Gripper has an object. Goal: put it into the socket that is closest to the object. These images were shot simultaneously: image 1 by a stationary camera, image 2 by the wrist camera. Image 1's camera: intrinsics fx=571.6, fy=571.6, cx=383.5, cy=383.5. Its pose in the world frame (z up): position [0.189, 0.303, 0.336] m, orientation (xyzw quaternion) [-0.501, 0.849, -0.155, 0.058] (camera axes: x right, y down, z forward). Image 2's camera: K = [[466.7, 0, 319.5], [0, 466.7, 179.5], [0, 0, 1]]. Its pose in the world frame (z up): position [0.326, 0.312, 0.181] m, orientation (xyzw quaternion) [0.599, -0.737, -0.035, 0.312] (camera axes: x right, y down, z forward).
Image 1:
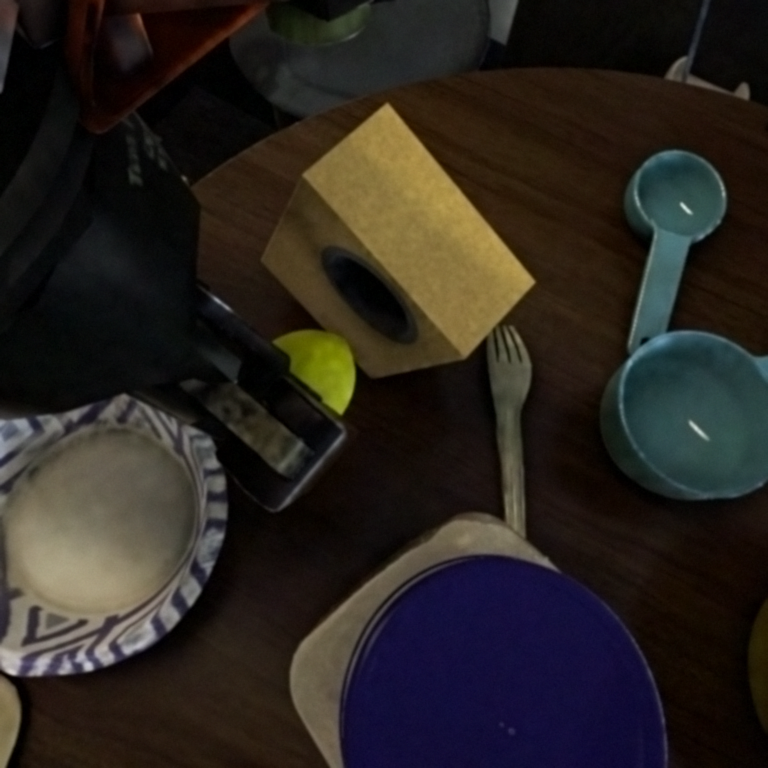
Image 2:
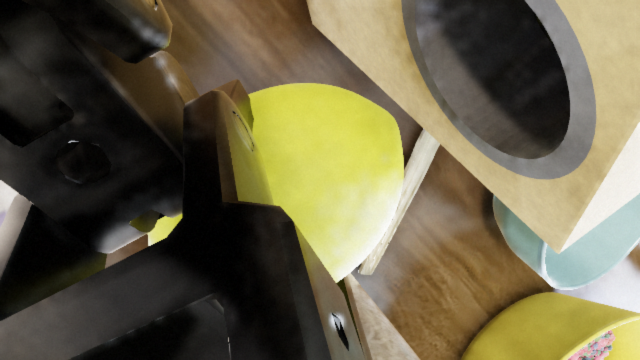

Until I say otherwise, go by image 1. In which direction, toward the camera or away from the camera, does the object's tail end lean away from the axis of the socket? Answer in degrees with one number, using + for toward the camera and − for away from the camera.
-1
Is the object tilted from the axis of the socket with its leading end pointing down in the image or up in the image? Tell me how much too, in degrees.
Up, 1°
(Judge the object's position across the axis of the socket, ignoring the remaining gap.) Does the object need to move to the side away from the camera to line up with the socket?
No
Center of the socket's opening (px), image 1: (368, 297)
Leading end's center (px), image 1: (344, 339)
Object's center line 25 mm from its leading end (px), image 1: (306, 378)
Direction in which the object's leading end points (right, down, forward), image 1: [0.66, -0.71, 0.26]
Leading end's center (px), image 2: (394, 120)
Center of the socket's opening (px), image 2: (480, 67)
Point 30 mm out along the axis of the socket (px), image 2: (372, 137)
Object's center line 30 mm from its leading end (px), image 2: (287, 189)
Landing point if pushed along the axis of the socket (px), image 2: (463, 75)
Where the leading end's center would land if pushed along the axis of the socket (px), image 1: (374, 310)
